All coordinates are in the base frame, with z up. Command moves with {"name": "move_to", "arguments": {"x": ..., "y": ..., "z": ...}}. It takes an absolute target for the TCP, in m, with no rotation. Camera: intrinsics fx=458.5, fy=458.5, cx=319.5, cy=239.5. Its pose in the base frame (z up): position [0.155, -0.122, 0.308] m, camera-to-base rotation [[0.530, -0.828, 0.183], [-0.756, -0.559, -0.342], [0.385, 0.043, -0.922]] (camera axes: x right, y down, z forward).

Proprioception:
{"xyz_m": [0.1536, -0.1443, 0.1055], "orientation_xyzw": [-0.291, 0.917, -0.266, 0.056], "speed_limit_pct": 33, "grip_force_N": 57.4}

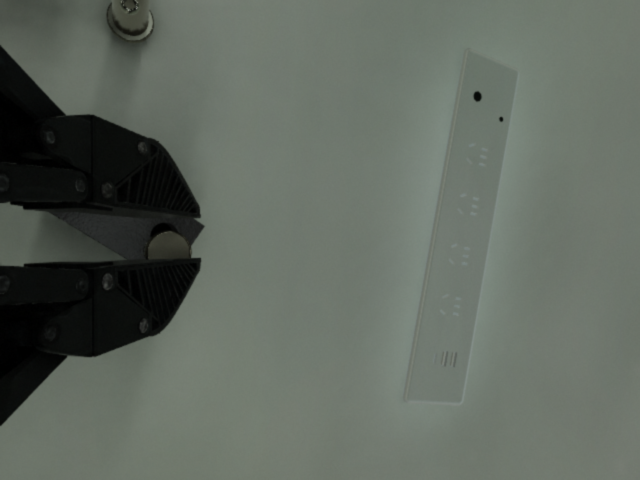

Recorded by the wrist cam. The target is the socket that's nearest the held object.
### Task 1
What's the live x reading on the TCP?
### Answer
0.1536 m
